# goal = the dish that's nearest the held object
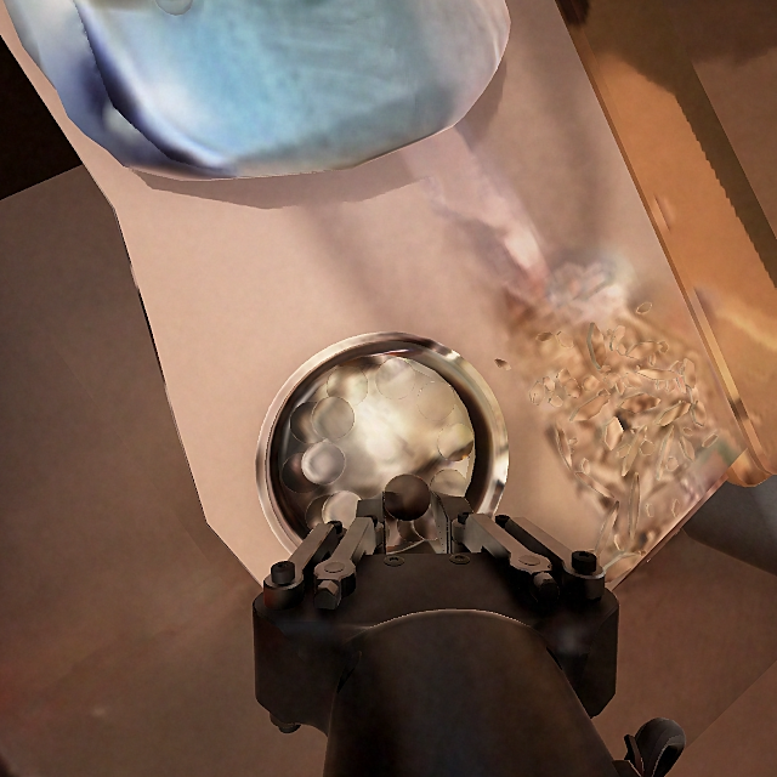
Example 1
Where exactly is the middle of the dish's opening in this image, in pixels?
[390, 462]

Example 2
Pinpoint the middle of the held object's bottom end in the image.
[406, 496]

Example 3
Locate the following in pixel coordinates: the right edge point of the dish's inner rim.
[501, 456]

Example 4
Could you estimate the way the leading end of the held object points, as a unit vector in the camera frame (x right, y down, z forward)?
[-0.02, -0.10, 0.99]

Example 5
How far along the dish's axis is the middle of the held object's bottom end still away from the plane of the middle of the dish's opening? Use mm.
26 mm

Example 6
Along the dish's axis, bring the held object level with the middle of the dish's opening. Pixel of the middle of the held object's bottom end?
[394, 483]

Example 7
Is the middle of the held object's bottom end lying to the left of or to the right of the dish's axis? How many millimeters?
right, 2 mm

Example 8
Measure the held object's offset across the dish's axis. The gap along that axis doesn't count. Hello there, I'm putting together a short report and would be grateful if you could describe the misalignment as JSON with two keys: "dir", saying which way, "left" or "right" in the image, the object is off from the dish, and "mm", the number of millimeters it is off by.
{"dir": "right", "mm": 2}

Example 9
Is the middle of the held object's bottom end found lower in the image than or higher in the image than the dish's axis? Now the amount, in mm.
lower, 12 mm

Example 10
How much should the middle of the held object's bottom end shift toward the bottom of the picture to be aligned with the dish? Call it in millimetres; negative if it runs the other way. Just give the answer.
-12

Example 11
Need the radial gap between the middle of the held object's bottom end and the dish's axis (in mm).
13 mm
